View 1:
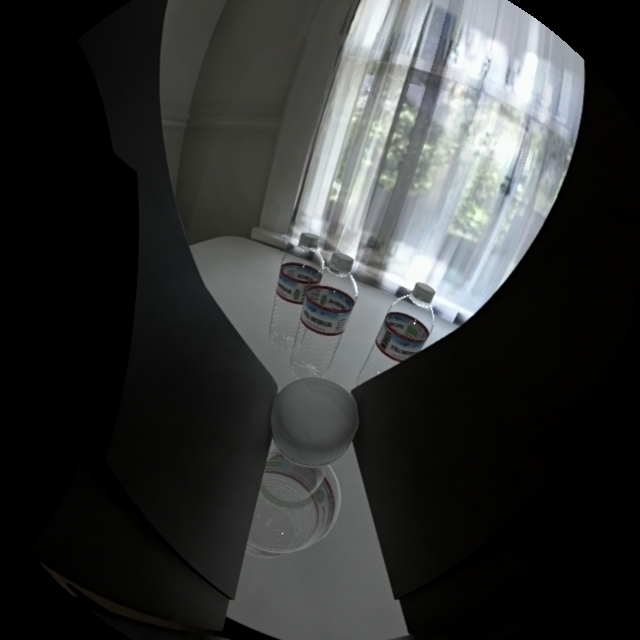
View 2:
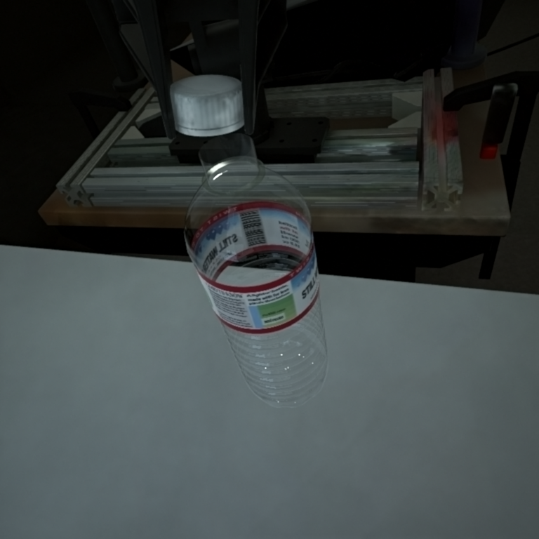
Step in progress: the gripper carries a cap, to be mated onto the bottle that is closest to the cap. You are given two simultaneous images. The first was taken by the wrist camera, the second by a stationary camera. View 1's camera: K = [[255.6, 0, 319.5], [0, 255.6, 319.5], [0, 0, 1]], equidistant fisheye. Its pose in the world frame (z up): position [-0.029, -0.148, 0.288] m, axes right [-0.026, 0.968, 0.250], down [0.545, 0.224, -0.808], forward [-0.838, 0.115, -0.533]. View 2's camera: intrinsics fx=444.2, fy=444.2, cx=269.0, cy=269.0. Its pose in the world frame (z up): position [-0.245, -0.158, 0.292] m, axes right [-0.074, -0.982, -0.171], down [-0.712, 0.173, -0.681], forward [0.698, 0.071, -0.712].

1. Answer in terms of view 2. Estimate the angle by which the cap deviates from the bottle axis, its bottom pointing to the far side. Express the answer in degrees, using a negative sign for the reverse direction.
-5
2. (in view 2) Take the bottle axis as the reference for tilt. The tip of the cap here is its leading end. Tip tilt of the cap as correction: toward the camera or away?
As correction, the tip should be tilted 5° away from the camera.
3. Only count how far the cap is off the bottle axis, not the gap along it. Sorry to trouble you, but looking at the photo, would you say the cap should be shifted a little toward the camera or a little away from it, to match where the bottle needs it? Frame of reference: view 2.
away
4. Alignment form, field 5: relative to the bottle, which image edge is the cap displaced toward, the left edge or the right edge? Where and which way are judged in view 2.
Left edge
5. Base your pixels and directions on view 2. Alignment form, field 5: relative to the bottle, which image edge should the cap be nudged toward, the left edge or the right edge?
Right edge
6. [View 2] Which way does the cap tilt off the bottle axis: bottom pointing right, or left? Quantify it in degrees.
left, 10 deg
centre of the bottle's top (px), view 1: (290, 476)
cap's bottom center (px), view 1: (312, 430)
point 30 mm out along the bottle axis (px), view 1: (304, 445)
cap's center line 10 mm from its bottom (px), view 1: (314, 417)
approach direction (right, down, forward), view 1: [-0.25, 0.81, 0.53]
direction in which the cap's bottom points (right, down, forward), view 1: [-0.10, 0.76, 0.64]
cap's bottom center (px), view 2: (210, 122)
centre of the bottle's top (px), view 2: (233, 173)
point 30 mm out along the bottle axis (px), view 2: (216, 112)
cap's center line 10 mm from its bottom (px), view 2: (207, 96)
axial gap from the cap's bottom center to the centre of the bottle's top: 29.9 mm
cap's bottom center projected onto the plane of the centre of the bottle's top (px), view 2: (228, 183)
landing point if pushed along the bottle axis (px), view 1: (296, 462)
